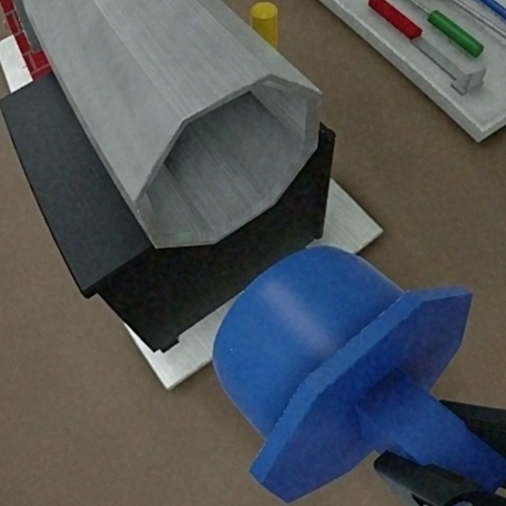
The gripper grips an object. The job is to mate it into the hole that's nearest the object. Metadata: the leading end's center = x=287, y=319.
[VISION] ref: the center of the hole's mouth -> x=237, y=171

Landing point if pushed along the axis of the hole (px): x=206, y=218
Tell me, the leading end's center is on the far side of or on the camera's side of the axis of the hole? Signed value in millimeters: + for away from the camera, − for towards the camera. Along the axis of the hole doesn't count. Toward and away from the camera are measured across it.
9
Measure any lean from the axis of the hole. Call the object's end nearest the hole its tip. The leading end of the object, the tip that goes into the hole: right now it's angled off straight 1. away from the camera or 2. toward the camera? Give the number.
1
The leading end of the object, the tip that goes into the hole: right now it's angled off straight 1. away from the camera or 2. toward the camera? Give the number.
1
